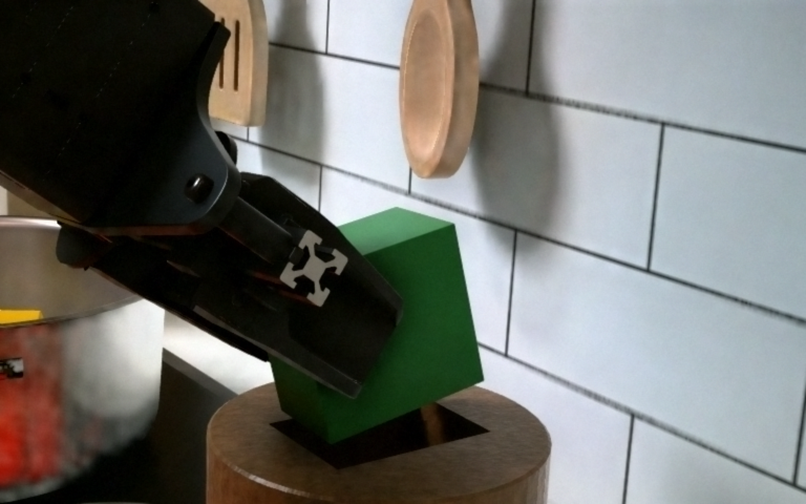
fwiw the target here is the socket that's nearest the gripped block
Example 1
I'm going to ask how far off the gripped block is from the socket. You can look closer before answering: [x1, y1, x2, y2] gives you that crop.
[150, 64, 590, 504]
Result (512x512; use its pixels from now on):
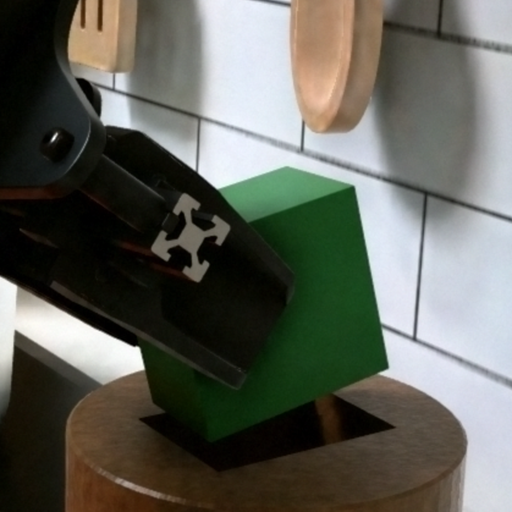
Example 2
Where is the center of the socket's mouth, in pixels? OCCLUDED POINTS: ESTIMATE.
[267, 423]
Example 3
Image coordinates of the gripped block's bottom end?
[270, 386]
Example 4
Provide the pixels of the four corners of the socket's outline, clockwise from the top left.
[137, 418], [309, 381], [397, 427], [218, 472]
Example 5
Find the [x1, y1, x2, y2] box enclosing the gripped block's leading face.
[152, 336, 390, 443]
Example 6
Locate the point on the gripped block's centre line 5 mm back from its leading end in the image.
[264, 362]
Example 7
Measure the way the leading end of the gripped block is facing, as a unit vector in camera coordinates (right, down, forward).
[0.19, 0.94, 0.29]
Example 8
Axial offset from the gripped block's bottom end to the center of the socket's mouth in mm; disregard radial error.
7.4 mm
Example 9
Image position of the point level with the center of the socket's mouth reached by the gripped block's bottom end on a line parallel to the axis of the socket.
[268, 422]
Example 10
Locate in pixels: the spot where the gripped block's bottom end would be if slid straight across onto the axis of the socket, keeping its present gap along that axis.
[269, 387]
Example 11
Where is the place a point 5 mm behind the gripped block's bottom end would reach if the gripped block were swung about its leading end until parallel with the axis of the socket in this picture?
[271, 361]
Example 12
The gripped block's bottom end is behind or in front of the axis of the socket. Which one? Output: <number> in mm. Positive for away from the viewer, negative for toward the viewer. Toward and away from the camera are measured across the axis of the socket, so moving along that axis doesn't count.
0.3
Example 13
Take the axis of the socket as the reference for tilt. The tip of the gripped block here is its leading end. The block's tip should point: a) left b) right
a
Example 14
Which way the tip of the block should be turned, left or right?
It should be turned to the left.
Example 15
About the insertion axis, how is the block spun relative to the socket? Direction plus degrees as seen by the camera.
CW 7°
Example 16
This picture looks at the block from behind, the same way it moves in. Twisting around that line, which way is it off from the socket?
Clockwise.
